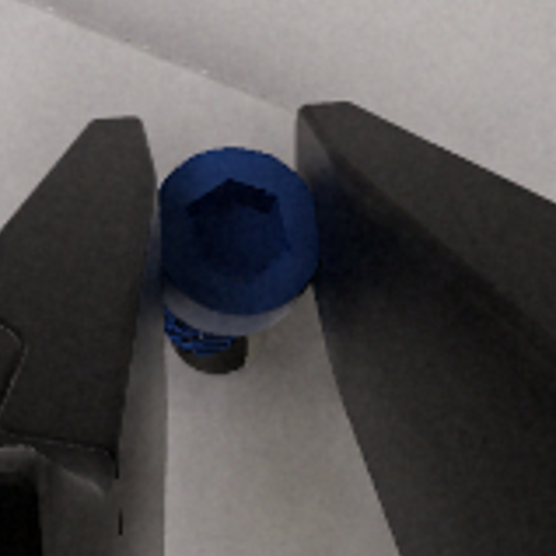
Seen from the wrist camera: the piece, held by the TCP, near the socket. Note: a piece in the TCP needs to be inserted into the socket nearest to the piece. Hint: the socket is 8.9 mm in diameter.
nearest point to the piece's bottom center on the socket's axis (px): (218, 321)
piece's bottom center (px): (200, 310)
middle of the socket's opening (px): (216, 323)
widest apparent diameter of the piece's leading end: 93 px
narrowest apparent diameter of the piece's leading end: 87 px
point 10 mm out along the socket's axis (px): (228, 305)
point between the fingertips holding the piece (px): (209, 174)
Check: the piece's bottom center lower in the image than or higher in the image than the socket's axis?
higher
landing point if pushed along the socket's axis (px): (199, 312)
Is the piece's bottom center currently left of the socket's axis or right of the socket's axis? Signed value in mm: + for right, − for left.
-1.5
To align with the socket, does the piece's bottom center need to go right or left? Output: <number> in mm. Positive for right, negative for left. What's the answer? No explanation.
1.5
